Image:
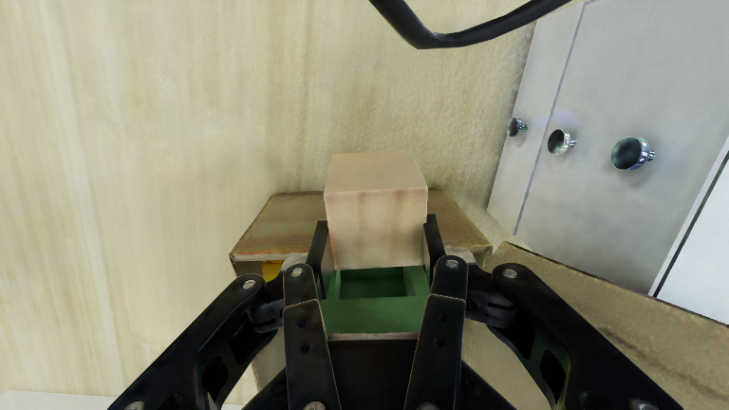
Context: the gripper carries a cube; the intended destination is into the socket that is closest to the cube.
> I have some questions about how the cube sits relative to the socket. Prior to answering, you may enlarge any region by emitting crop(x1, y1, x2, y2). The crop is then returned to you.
crop(260, 80, 570, 390)
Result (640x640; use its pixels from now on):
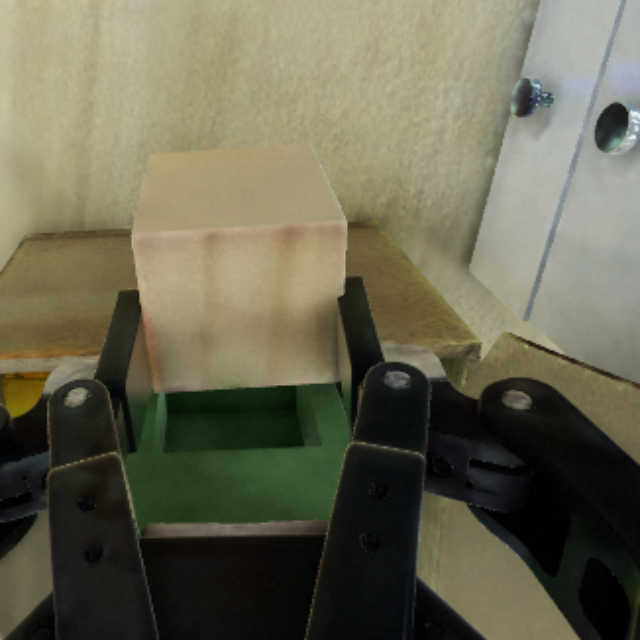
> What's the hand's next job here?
Tilt the cube's back end 8° to the far side, pivoting on its leading end. Shift the cube 3.1 mm left and 11.7 mm to the far side. Then push it straight in.
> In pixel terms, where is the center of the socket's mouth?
(233, 397)
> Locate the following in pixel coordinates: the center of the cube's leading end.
(241, 329)
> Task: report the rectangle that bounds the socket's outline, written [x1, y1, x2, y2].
[151, 354, 322, 453]
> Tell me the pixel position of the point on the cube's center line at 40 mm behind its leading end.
(234, 203)
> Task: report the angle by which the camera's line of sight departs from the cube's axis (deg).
54°
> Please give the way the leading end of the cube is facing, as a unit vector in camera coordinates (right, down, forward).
[0.06, 0.87, 0.49]
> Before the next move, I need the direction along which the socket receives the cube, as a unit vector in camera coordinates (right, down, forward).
[0.04, 0.93, 0.35]
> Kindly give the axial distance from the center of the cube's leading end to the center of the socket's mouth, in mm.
30.7 mm
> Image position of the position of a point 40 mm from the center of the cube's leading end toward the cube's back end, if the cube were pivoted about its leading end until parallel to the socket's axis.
(238, 196)
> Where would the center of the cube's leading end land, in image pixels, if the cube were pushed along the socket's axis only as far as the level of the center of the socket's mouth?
(243, 419)
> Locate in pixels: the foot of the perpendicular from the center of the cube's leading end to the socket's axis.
(230, 312)
